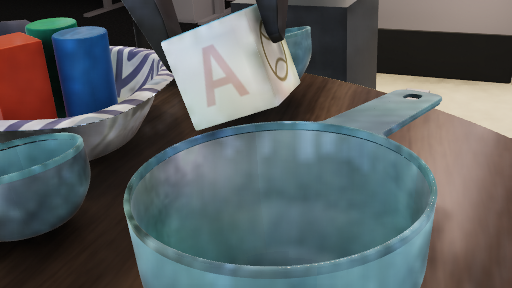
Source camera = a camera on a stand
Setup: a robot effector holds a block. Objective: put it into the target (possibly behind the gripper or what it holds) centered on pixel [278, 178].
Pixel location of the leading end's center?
[250, 106]

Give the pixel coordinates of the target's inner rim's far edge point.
[273, 122]

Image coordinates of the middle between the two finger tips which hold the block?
[233, 55]

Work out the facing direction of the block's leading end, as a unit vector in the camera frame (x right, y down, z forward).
[0.35, 0.91, 0.21]

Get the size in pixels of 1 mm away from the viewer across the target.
1.6

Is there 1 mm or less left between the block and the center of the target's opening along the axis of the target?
No

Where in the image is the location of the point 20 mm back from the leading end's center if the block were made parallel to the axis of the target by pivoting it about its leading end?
[246, 47]

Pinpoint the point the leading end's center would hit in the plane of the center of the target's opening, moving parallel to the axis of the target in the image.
[252, 140]

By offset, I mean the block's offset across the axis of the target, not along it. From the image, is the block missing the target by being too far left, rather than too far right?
Yes

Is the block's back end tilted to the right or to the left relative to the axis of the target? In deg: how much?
Left, 17.4°

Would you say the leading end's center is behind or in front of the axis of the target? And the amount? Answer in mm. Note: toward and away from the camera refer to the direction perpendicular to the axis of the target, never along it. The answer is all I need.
Behind, 28.3 mm

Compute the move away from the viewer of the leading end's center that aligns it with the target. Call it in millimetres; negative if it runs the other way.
-28.3

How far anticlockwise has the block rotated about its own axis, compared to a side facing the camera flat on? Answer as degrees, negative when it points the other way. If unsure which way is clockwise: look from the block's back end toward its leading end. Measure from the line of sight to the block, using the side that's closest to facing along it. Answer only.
-22.2

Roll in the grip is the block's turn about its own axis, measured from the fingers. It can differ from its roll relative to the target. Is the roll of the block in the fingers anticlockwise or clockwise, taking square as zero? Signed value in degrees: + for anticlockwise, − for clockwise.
-11.8

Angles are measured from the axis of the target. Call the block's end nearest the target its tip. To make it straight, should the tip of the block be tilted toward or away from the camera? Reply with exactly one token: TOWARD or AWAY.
AWAY

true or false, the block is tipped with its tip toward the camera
true
